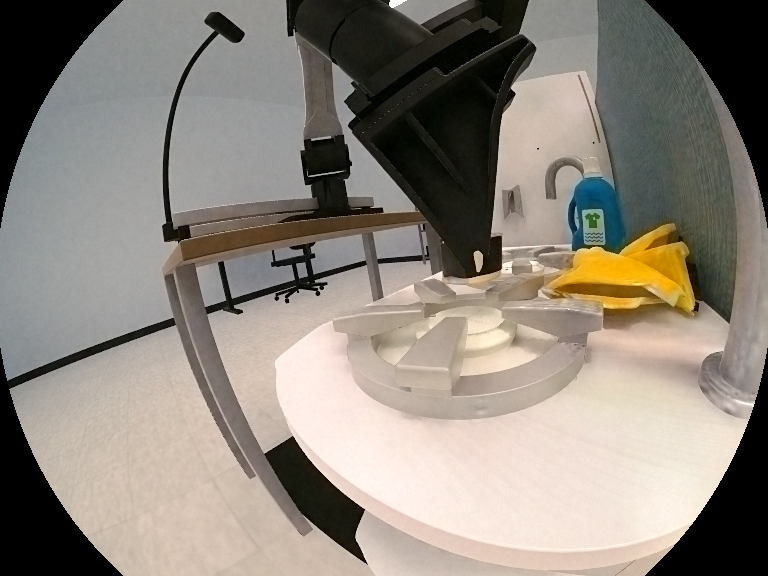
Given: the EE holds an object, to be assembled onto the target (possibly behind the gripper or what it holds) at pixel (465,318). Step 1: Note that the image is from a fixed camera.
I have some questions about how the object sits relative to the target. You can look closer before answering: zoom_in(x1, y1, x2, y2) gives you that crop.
zoom_in(360, 210, 540, 390)
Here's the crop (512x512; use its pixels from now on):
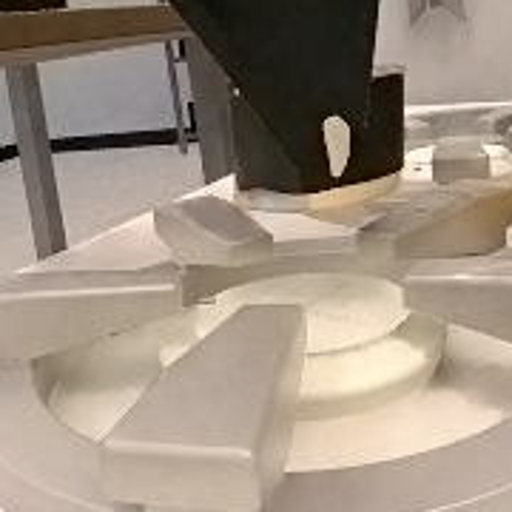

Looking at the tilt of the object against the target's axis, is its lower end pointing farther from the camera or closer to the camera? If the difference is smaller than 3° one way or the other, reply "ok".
ok

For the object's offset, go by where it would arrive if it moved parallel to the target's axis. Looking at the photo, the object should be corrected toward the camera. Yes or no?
Yes

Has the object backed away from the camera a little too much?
Yes
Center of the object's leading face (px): (317, 197)
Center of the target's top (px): (300, 307)
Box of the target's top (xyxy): [188, 272, 413, 353]
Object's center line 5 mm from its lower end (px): (314, 171)
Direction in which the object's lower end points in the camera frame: [0.18, 0.97, 0.17]
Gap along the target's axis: 19.0 mm
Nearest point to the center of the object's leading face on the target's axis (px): (292, 209)
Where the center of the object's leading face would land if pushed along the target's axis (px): (325, 290)
